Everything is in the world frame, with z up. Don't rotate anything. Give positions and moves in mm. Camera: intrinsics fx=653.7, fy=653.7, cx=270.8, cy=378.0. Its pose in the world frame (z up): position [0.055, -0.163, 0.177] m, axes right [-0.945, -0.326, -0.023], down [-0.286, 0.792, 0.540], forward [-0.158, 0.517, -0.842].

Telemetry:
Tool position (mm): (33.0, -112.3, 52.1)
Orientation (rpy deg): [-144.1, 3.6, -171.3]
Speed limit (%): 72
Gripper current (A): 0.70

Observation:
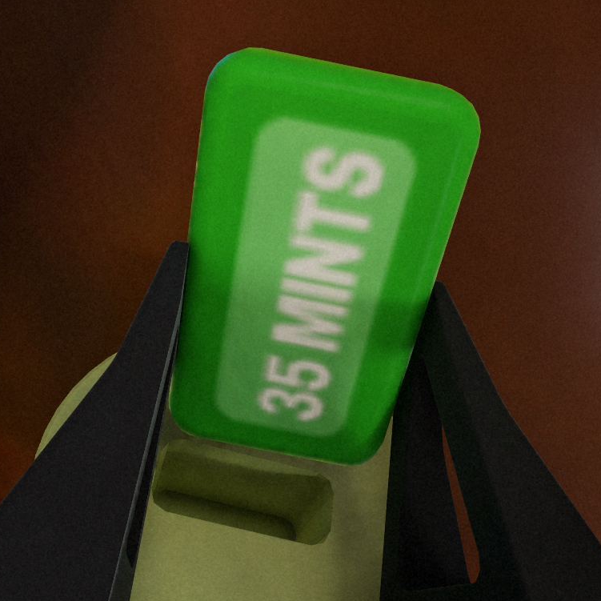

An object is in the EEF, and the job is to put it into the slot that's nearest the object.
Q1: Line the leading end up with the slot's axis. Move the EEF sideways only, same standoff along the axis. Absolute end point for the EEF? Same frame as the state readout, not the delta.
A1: (31.4, -112.3, 52.1)

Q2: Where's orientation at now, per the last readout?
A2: [-144.1, 3.6, -171.3]
